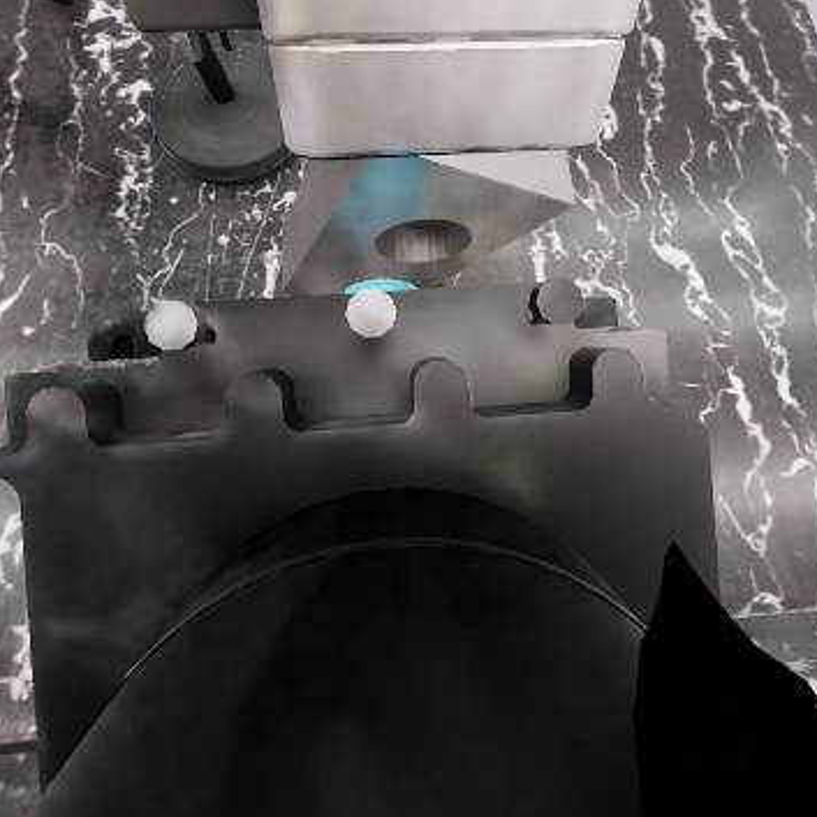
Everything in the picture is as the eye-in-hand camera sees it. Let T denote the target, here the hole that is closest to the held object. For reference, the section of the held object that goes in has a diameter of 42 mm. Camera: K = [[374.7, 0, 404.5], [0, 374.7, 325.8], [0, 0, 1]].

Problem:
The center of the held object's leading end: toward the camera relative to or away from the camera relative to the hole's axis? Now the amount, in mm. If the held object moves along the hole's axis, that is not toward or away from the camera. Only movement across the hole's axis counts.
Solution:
Can't tell exactly from this view: somewhere between 2.0 mm toward and 8.0 mm away. A closer look or another angle would help.
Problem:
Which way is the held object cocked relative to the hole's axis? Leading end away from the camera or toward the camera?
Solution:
Away
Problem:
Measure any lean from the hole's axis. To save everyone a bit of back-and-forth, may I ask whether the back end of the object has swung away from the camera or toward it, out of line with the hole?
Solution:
Toward
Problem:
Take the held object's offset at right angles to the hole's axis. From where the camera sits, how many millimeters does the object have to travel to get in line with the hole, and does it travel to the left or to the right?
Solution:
20.3 mm, to the right
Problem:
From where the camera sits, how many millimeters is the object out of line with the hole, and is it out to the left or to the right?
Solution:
20.3 mm, to the left
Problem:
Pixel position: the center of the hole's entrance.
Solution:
(423, 243)
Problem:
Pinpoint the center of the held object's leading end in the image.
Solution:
(380, 294)
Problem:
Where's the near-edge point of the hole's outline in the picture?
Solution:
(424, 219)
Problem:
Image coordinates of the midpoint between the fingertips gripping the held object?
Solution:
(394, 542)
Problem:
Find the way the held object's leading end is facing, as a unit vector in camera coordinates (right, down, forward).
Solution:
[-0.07, -0.94, 0.35]
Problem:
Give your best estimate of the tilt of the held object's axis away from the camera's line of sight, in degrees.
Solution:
65
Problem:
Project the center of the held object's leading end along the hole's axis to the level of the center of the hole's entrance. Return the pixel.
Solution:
(378, 249)
